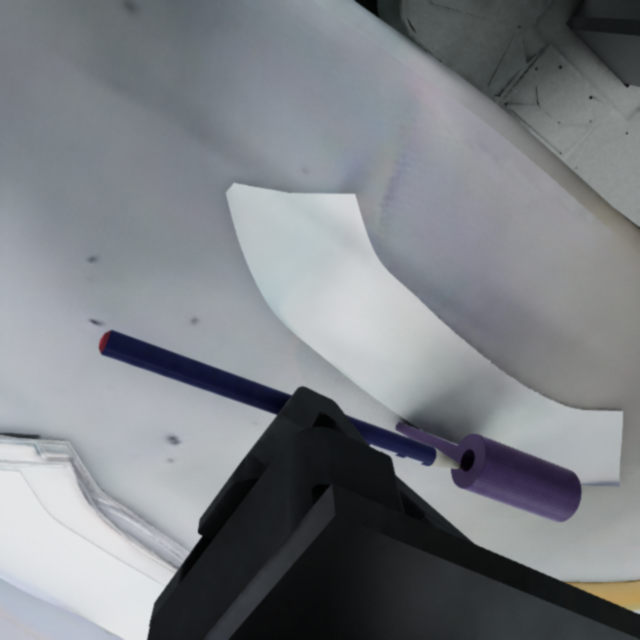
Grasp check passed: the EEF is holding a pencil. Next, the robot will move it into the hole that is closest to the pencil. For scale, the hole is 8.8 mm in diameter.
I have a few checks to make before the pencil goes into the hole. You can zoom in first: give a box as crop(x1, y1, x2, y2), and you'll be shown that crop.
crop(410, 430, 510, 530)
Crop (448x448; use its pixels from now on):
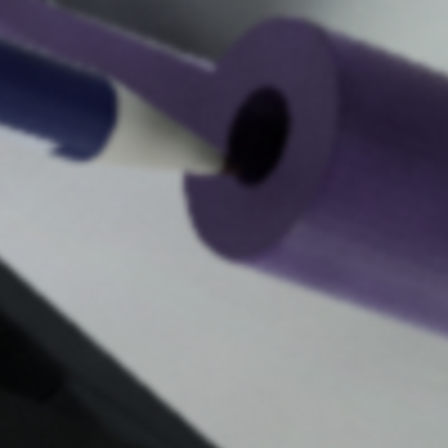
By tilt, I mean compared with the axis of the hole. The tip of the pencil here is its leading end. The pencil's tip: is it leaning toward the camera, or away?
away
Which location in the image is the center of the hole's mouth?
(257, 136)
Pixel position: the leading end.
(240, 171)
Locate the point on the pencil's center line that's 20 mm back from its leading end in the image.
(65, 109)
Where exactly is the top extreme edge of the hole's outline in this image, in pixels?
(273, 86)
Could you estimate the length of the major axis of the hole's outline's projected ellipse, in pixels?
102 px
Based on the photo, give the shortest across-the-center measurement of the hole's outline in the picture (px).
58 px
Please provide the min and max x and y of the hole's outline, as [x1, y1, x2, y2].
[227, 86, 289, 186]
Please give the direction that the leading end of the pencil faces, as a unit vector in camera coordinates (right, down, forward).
[0.83, 0.36, 0.42]
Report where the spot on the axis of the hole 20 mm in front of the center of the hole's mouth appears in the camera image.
(61, 63)
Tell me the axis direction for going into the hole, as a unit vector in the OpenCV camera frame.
[0.89, 0.37, 0.26]
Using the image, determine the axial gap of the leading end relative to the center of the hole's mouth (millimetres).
0.5 mm
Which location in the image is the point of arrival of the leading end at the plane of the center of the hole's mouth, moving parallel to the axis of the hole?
(245, 173)
